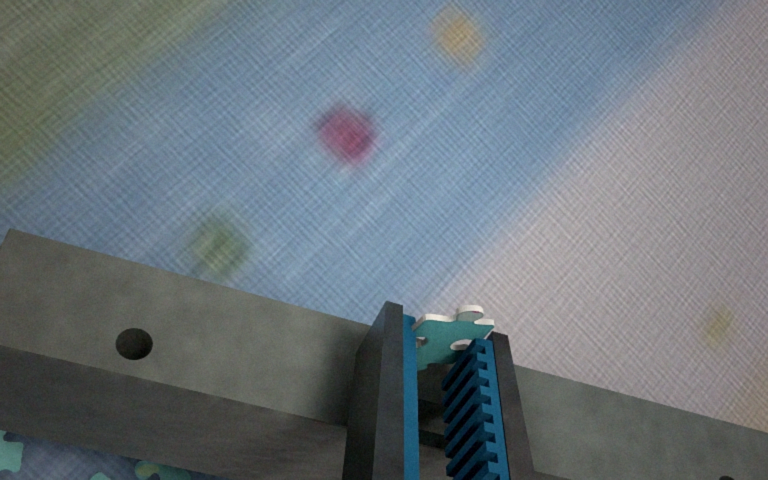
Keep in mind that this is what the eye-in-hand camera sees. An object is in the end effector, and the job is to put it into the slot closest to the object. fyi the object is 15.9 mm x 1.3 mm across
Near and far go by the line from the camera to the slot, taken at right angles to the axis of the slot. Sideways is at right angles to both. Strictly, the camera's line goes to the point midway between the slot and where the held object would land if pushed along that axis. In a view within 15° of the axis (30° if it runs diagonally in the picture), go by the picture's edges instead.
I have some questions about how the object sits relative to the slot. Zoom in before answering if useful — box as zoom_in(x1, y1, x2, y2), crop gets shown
zoom_in(190, 120, 550, 480)
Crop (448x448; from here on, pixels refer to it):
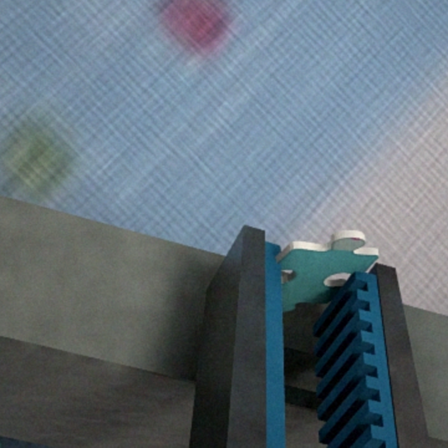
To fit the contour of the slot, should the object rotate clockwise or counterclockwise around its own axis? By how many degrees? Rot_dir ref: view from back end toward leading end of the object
clockwise, 12°
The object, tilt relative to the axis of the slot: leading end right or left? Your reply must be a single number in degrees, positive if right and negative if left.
-3
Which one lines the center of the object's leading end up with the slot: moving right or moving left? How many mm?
right, 15.9 mm
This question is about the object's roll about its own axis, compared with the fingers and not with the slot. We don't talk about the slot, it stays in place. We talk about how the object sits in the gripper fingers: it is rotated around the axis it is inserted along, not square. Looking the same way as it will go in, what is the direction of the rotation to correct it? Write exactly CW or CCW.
CW
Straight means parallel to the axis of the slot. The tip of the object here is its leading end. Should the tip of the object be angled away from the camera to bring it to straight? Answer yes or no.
no
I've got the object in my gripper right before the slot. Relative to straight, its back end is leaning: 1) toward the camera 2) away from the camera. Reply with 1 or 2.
1
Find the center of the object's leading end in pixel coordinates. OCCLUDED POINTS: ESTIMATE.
[275, 308]
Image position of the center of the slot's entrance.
[338, 378]
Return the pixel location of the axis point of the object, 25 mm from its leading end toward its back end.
[339, 246]
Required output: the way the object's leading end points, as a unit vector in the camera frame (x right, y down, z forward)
[-0.36, 0.51, 0.78]
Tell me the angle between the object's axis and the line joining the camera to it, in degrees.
33°
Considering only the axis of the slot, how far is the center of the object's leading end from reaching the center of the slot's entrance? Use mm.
3.6 mm
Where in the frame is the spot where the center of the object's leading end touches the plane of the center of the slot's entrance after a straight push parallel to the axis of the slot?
[267, 317]
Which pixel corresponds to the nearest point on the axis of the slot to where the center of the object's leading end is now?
[347, 370]
